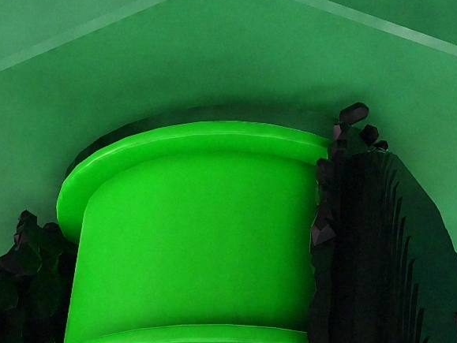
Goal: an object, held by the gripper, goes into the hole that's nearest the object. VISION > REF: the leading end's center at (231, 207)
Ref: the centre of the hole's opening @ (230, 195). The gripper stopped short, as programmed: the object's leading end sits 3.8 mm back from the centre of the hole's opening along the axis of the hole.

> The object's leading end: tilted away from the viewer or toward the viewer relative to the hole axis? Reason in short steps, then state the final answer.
Leading end at (231, 207)
10 mm back along its center line: (228, 301)
If it were straight, that would be at (236, 303)
The difference has a component of 2.0 px toward the viewer
At about 3.9 px/mm, that's 2.0 / 3.9 = 0.5 mm
Its tail end leans asin(0.5 / 10) = 3° that way, so its leading end points away from the viewer
Final answer: Away

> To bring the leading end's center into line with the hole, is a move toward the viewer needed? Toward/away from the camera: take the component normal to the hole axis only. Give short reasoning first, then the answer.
Leading end at (231, 207), hole at (230, 195)
Gap along the axis ≈ 3.8 mm
Pushed straight in, it lands at (230, 174)
Its miss has a component of 20.8 px toward the viewer
Scale that way ≈ 4.48 px/mm
Offset = 20.8 / 4.48 = 4.6 mm
Final answer: No

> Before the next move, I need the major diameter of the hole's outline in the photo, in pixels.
334 px

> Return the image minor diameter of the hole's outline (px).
156 px

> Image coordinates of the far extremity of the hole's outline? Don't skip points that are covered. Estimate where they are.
(233, 261)

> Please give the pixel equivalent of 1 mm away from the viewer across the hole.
4.3

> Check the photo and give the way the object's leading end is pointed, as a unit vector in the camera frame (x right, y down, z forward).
[0.02, -0.76, 0.65]

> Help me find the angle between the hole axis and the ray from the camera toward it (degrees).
63°
